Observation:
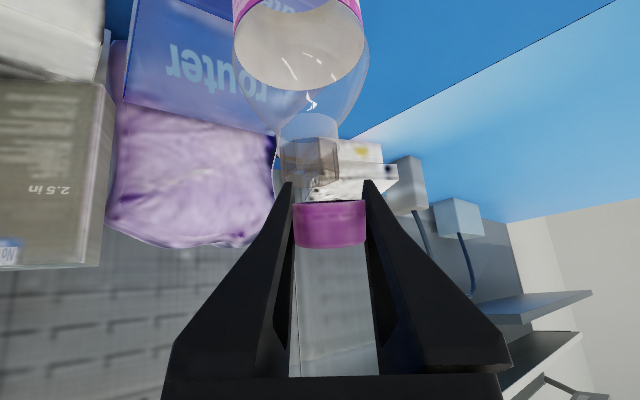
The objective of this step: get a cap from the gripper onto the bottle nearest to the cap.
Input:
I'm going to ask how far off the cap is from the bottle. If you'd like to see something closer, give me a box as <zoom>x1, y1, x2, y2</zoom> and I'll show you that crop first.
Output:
<zoom>230, 140, 370, 280</zoom>
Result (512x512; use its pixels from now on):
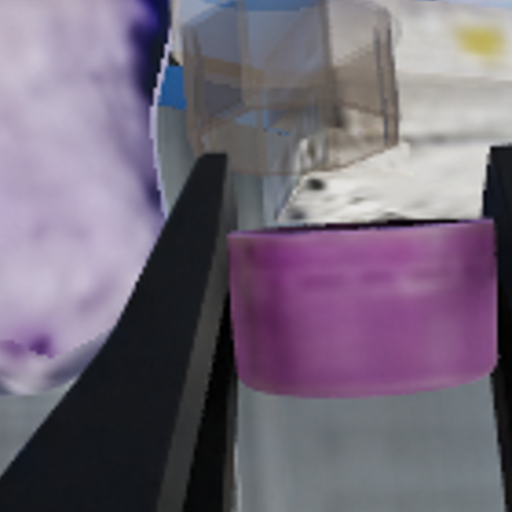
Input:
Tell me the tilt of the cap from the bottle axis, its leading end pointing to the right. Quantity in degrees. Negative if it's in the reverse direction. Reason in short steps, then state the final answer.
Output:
Leading end at (359, 225)
10 mm back along its center line: (364, 314)
If it were straight, that would be at (367, 312)
The difference has a component of 3.2 px to the left
At about 9.04 px/mm, that's 3.2 / 9.04 = 0.4 mm
Its back end leans asin(0.4 / 10) = 2° that way, so its leading end points to the right
Answer: 2
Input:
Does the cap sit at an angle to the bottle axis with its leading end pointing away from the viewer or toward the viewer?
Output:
Toward
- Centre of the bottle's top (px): (296, 141)
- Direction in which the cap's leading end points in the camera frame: [-0.06, -1.00, -0.03]
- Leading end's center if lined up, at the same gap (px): (303, 222)
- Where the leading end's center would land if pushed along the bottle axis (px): (351, 146)
